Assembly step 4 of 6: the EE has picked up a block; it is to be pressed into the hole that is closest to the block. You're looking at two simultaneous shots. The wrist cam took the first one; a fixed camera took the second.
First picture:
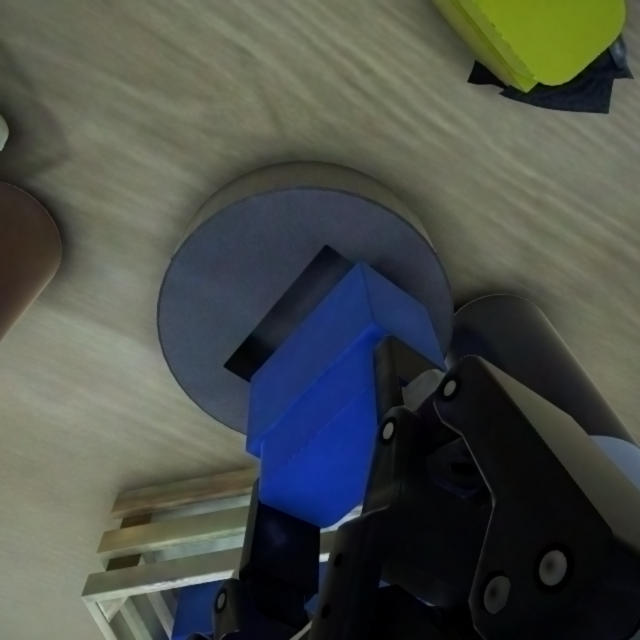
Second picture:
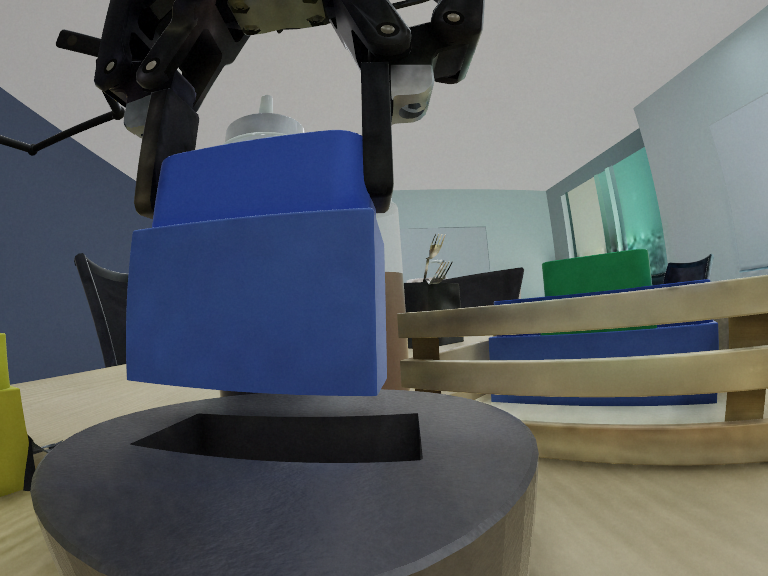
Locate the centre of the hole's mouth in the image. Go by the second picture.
(279, 434)
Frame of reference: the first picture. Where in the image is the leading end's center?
(335, 344)
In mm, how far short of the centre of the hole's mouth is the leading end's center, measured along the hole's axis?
11.1 mm
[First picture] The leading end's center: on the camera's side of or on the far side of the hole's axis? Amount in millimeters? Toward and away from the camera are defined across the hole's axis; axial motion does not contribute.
camera's side, 0.3 mm
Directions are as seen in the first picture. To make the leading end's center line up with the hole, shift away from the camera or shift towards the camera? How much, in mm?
away, 0.3 mm
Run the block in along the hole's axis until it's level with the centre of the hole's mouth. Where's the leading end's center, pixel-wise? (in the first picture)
(334, 329)
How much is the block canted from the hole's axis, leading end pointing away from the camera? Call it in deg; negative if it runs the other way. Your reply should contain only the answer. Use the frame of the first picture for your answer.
-4
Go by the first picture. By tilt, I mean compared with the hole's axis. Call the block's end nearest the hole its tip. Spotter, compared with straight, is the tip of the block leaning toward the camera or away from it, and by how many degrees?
Toward the camera, 4°
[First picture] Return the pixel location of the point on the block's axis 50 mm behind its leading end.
(346, 441)
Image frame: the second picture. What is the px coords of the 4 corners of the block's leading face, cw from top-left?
(125, 380), (190, 371), (387, 377), (377, 396)
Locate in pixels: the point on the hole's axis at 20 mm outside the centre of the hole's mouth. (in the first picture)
(307, 359)
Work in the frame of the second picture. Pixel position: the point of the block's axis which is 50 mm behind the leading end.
(262, 191)
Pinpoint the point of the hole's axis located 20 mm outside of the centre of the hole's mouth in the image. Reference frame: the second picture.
(270, 349)
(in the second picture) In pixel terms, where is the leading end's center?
(258, 382)
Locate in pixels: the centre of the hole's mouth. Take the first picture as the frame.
(306, 331)
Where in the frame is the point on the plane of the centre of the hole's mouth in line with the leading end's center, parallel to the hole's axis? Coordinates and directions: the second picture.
(263, 425)
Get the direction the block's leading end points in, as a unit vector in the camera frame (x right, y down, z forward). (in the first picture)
[-0.05, -0.54, 0.84]
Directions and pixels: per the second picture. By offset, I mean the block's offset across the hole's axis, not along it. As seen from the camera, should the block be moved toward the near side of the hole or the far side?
near
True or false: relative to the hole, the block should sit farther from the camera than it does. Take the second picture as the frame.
False
